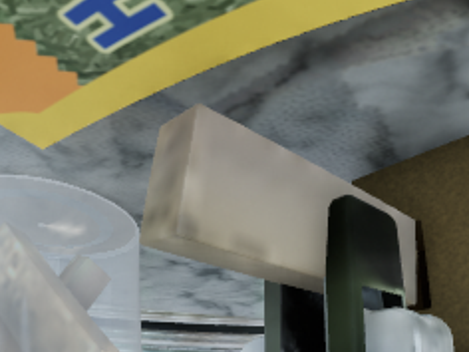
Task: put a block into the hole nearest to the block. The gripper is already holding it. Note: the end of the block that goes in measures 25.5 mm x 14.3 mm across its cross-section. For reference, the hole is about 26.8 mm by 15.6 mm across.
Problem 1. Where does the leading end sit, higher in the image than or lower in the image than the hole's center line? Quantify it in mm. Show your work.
Leading end at (395, 264), hole at (402, 267)
Gap along the axis ≈ 1.5 mm
Pushed straight in, it lands at (398, 265)
Its miss has a component of 0.7 px toward the top of the picture
Scale that way ≈ 3.46 px/mm
Offset = 0.7 / 3.46 = 0.2 mm
So: 0.2 mm higher
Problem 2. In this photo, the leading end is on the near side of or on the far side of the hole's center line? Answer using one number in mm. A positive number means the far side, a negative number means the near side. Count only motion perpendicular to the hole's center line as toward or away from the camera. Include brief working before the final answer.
Leading end at (395, 264), hole at (402, 267)
Gap along the axis ≈ 1.5 mm
Pushed straight in, it lands at (398, 265)
Its miss has a component of 4.7 px to the far side
Scale that way ≈ 2.89 px/mm
Offset = 4.7 / 2.89 = 1.6 mm
So: 1.6
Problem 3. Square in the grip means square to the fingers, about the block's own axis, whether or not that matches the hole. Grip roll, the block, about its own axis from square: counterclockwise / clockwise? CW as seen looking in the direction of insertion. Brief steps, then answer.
Across its leading end, its midline runs from (395, 222) to (395, 308)
Square in the fingers, that would run from (391, 223) to (400, 307)
So it's rolled about 7° clockwise
So: Clockwise
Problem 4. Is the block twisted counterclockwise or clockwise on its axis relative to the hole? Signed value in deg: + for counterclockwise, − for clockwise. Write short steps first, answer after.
Across its leading end, its midline runs from (395, 222) to (395, 308)
Matched to the hole, that would run from (391, 223) to (399, 307)
So it's rolled about 6° clockwise
So: -6
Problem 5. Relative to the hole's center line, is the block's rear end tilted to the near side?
No
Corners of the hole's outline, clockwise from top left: (376, 231), (420, 217), (431, 308), (383, 318)
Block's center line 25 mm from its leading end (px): (341, 243)
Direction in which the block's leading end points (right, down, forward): [0.65, 0.26, 0.72]
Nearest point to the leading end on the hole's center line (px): (400, 266)
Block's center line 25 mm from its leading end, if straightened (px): (343, 243)
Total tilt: 2°
